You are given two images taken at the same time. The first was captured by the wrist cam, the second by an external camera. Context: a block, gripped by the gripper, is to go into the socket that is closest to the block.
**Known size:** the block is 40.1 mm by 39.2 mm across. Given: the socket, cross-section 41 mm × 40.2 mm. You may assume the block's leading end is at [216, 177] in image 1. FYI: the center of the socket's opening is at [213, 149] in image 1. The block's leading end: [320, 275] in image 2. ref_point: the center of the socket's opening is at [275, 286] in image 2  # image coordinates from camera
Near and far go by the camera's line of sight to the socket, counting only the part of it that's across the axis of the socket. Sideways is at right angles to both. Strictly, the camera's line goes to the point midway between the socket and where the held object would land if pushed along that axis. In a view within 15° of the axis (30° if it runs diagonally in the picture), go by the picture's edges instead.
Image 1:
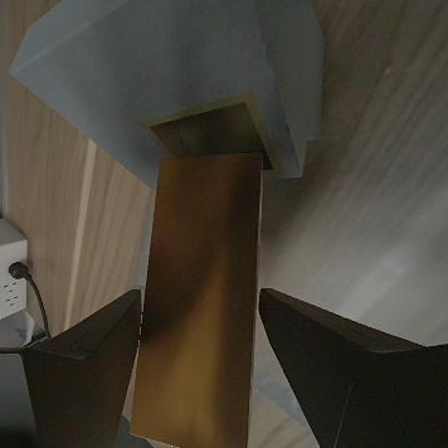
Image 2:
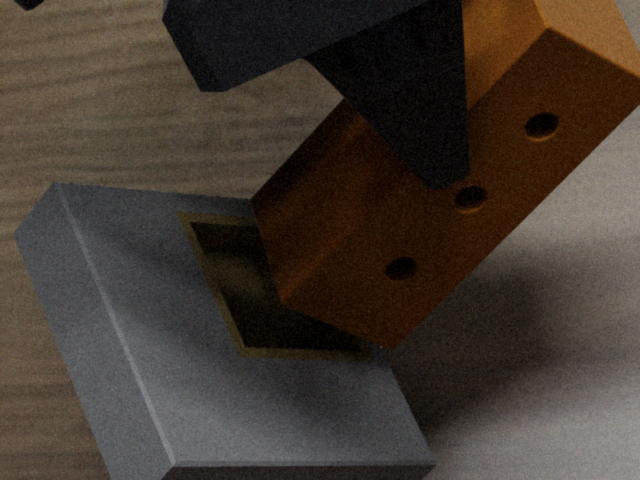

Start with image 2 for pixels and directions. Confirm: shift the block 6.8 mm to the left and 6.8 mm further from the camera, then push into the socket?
Not yet. That move goes the wrong way. Swing the block's back end 8° nearer to the camera, pivoting on its leading end. Roll it 15° anticlockwise, as seen from its back end. Move the block 6.8 mm to the left and 6.8 mm nearer to the camera. Then guide it straight in.
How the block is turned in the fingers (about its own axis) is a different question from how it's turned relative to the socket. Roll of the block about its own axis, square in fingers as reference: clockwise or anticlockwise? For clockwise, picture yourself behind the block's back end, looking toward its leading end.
Anticlockwise
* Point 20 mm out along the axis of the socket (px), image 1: [204, 191]
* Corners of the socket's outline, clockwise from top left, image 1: [148, 126], [244, 101], [273, 169], [194, 178]
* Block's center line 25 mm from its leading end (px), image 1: [211, 230]
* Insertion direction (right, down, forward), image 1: [0.22, -0.95, 0.22]
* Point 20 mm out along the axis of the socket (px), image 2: [316, 240]
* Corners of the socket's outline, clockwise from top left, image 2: [189, 221], [303, 230], [360, 351], [245, 347]
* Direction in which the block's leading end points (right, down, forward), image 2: [-0.62, 0.65, 0.44]
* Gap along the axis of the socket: 7.7 mm
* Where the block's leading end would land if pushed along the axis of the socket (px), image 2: [304, 292]
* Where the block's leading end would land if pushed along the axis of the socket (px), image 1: [219, 162]
